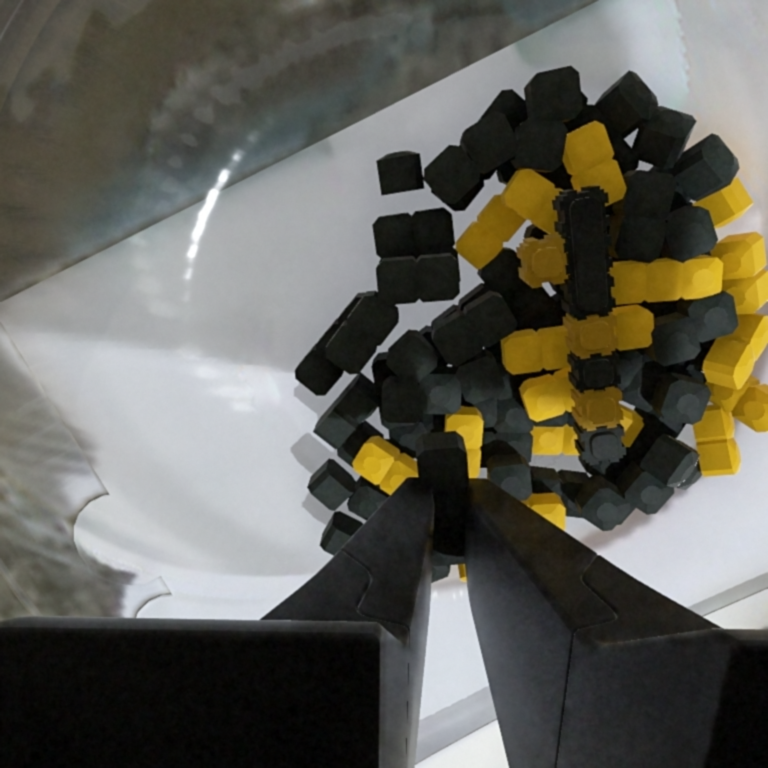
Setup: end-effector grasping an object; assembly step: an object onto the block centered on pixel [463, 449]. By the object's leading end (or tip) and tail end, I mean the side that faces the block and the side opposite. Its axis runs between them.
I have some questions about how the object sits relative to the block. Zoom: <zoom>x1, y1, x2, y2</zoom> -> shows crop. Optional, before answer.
<zoom>280, 330, 520, 570</zoom>
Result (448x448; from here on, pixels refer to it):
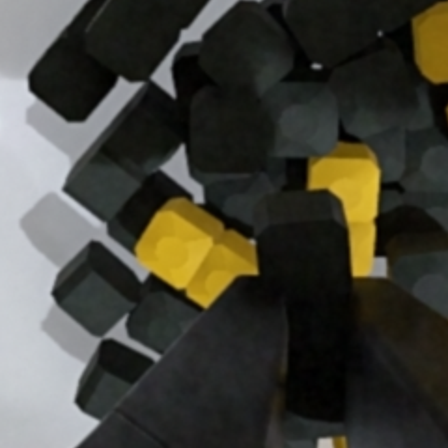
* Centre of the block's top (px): (342, 223)
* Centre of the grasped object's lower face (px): (305, 298)
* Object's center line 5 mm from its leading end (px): (309, 325)
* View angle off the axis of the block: 23 deg
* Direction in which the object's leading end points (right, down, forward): [0.02, -0.35, 0.94]
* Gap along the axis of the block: 16.9 mm
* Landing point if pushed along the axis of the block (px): (298, 229)
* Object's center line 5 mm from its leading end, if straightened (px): (307, 322)
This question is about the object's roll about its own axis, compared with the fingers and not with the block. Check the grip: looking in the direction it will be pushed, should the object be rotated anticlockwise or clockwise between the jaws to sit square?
It should be rotated clockwise between the jaws.
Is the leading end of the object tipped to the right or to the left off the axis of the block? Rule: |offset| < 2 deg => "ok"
ok
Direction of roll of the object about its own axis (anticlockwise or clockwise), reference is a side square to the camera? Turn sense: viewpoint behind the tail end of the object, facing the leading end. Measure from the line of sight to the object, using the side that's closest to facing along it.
Clockwise
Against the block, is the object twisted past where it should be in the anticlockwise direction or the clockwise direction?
anticlockwise
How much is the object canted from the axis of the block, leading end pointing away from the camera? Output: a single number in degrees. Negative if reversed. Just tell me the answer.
-4
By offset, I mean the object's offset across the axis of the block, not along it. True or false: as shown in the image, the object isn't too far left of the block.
False
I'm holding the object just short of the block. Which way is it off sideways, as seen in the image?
Left.
